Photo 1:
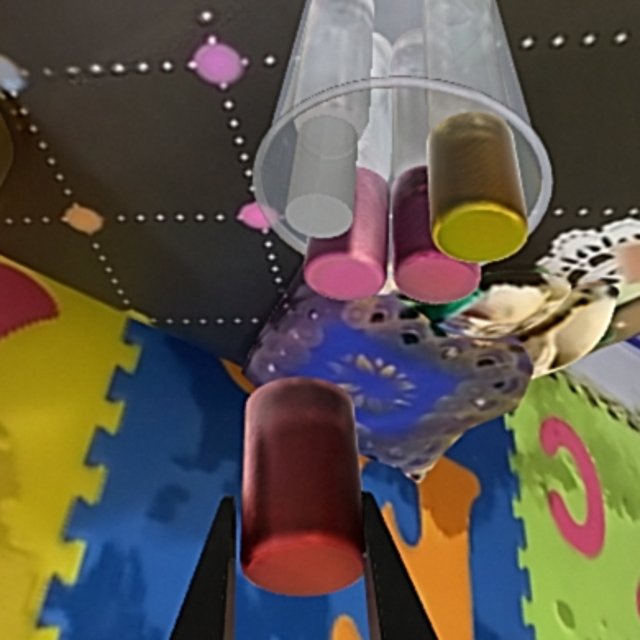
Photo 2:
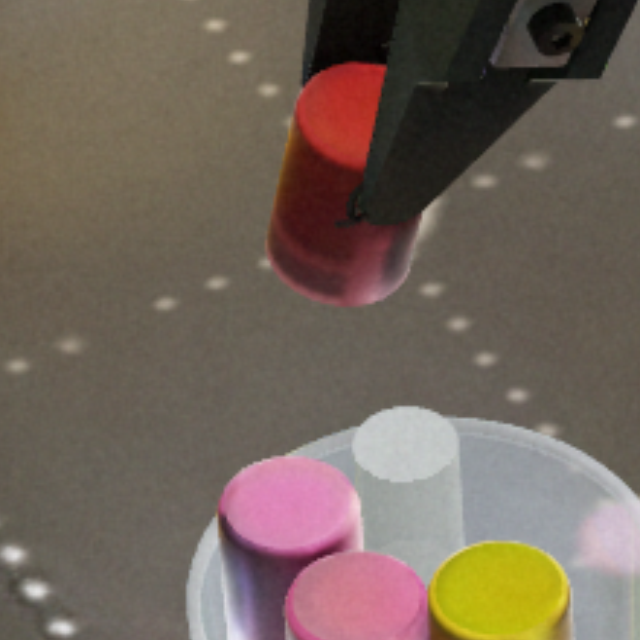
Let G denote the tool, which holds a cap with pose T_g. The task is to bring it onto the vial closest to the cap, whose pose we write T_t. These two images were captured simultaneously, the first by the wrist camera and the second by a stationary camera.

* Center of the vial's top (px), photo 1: (318, 216)
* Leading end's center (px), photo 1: (299, 409)
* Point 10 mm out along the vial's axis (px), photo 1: (313, 261)
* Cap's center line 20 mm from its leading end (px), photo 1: (303, 544)
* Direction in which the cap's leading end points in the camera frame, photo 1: [-0.01, -0.58, 0.82]
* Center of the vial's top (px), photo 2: (405, 443)
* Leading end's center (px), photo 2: (338, 251)
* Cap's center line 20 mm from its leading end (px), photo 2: (364, 132)
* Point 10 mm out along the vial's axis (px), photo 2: (401, 383)
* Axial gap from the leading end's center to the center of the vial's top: 34 mm
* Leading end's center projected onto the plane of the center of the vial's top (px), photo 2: (352, 459)
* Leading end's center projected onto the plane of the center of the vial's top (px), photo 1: (318, 238)
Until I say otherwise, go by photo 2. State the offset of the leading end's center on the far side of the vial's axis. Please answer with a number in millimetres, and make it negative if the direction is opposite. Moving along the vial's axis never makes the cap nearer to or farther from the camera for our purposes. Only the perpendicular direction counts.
-2
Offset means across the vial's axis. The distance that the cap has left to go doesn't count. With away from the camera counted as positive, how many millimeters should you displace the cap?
2 mm
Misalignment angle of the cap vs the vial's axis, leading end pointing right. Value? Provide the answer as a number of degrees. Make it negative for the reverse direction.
-11.3
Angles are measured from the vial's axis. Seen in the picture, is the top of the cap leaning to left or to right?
right
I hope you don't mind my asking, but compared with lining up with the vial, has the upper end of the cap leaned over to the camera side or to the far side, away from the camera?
Camera side
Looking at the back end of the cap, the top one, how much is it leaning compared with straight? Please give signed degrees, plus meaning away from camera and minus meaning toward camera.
-4.6°
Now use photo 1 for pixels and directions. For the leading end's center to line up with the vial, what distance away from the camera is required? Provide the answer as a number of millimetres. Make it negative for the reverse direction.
-7
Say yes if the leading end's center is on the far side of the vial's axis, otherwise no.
Yes
